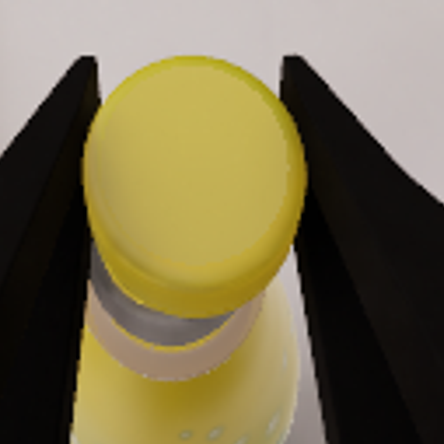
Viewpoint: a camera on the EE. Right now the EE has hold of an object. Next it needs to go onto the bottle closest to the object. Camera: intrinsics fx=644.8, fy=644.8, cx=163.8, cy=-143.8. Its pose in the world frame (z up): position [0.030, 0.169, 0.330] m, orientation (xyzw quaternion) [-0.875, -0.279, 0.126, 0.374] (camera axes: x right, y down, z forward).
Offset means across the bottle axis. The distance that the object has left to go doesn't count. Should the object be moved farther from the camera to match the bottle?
No

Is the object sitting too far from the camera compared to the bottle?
Yes

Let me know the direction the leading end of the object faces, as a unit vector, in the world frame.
[-0.03, 0.06, -1.00]

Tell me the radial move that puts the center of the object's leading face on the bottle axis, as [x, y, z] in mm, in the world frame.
[-0.9, -4.7, 0.0]
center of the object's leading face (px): (192, 194)
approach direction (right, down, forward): [0.01, 0.73, 0.69]

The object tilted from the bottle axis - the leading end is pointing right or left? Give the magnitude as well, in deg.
right, 0.4°

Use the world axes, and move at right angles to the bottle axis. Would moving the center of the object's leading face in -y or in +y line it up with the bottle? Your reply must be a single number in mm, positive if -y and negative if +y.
4.7
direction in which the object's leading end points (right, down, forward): [0.02, 0.67, 0.74]
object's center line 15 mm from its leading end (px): (193, 162)
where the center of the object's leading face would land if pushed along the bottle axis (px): (191, 201)
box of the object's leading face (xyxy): [90, 93, 295, 318]
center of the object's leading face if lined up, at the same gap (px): (169, 218)
